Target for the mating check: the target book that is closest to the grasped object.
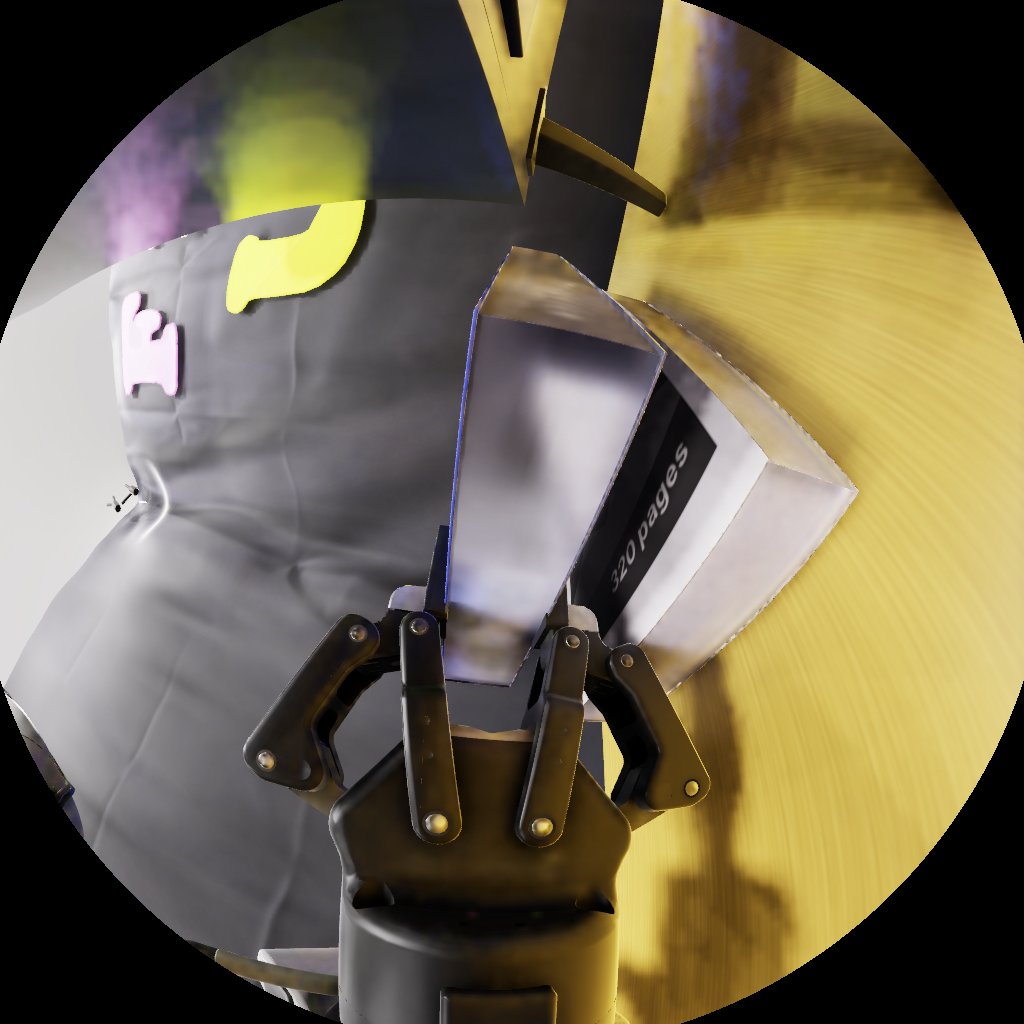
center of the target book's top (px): [597, 452]
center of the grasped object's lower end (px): [542, 415]
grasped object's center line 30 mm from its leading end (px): [489, 406]
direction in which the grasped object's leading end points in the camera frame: [0.98, 0.14, 0.10]
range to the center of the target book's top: 22.6 cm

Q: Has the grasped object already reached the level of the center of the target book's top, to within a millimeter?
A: no
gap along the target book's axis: 37.4 mm
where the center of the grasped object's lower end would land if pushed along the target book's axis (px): [606, 427]
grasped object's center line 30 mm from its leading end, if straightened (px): [489, 406]

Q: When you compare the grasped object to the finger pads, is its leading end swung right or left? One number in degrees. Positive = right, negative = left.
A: 89

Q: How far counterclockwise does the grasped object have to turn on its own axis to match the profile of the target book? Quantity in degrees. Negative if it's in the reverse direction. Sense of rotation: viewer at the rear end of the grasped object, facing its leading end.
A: 2

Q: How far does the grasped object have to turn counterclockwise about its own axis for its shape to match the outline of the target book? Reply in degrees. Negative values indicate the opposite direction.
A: 2

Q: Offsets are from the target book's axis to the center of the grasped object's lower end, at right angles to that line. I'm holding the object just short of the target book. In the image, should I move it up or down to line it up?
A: down

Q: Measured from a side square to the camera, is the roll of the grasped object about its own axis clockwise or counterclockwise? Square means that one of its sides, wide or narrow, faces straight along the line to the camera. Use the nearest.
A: clockwise

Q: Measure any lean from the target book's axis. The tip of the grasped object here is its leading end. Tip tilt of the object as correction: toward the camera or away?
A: As correction, the tip should be tilted 3° toward the camera.

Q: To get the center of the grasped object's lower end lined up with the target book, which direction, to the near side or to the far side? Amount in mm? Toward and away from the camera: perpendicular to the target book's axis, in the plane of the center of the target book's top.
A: Can't tell exactly from this view: probably between 4.0 mm to the far side and 15.0 mm to the far side. I'd look again from closer, or from another side.
